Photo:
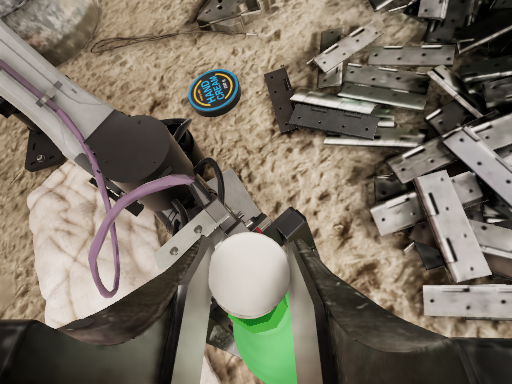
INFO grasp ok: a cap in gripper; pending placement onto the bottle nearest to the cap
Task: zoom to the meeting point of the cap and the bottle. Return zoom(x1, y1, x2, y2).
zoom(170, 190, 330, 350)
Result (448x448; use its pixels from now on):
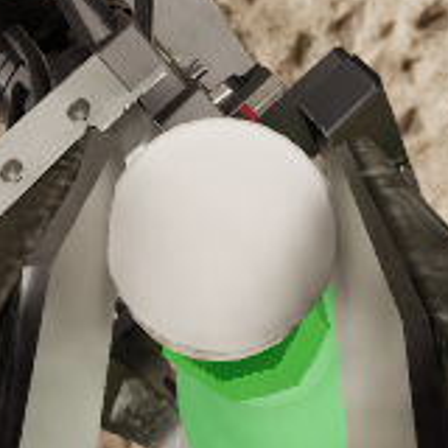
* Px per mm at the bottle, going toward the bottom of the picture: 7.1
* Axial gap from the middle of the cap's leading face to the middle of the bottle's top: 8 mm
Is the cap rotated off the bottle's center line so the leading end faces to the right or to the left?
Left
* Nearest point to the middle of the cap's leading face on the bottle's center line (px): (219, 292)
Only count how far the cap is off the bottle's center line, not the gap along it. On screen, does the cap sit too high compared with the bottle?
Yes
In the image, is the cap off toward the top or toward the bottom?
Top
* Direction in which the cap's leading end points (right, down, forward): [-0.04, 0.37, 0.93]
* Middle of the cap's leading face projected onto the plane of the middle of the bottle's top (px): (232, 261)
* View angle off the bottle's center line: 17°
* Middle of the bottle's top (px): (233, 303)
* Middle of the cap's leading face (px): (219, 248)
